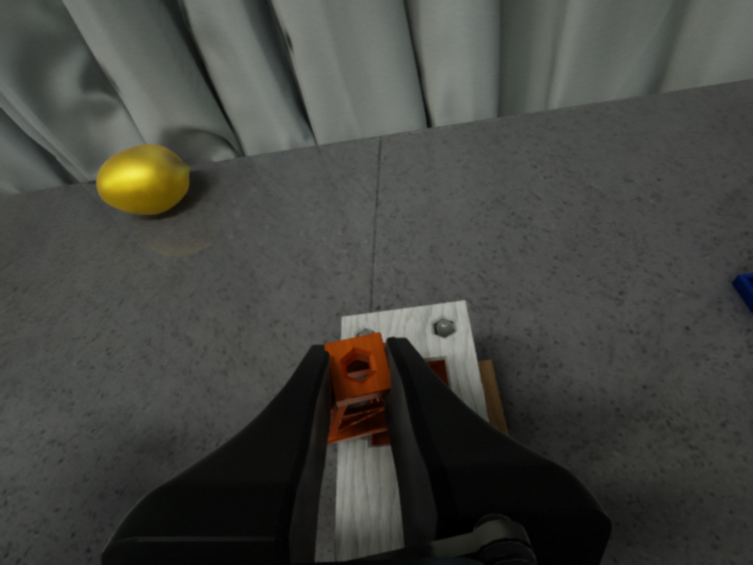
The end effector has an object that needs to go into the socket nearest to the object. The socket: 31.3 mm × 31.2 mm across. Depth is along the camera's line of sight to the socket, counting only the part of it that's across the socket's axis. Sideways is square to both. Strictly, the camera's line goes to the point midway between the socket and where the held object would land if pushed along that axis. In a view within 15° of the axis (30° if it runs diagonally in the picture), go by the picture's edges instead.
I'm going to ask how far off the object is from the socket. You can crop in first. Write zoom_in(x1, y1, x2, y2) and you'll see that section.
zoom_in(170, 180, 510, 520)
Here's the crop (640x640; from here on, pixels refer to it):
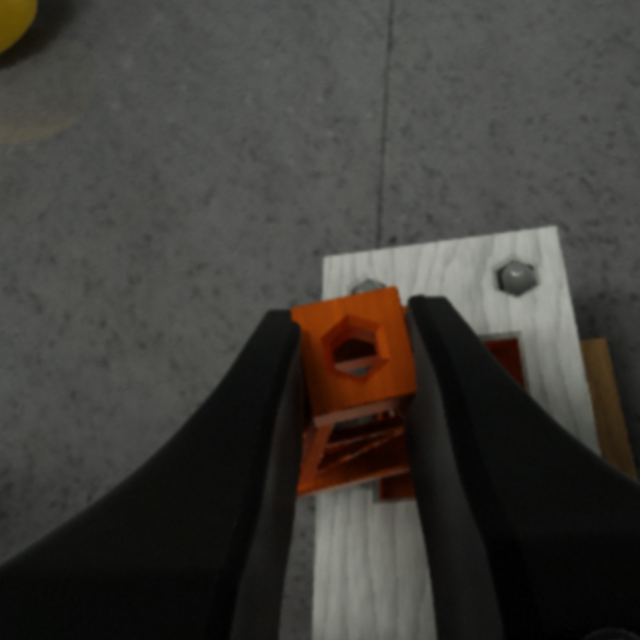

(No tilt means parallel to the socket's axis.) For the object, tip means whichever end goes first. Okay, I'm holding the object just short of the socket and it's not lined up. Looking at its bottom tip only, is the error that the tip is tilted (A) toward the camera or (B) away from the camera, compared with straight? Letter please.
B

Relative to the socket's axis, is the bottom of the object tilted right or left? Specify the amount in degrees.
8° left

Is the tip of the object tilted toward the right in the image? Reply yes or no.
no

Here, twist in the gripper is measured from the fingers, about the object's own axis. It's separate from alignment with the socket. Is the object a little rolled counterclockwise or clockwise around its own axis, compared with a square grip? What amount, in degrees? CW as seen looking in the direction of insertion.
11° counterclockwise

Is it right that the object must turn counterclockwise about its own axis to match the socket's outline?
no

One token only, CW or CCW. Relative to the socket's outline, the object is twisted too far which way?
CCW

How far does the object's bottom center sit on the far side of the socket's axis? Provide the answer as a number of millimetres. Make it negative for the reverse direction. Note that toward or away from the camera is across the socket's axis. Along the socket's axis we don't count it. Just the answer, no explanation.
+7.9

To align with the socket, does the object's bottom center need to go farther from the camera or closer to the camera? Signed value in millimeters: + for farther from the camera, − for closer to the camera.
-7.9

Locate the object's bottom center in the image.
[354, 403]

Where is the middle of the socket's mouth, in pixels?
[450, 413]

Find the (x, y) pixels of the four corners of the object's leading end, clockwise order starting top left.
[266, 347], [408, 316], [446, 462], [293, 500]

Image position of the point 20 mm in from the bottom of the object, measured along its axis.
[354, 380]

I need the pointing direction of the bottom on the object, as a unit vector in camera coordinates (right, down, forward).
[-0.05, 0.45, 0.89]

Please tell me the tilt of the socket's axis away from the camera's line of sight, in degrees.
22

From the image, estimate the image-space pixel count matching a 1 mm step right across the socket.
4.9

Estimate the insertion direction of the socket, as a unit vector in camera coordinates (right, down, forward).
[0.20, 0.59, 0.78]

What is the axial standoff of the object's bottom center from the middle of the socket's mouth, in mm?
8.4

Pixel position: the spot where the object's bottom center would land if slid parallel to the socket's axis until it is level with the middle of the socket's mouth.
[363, 418]
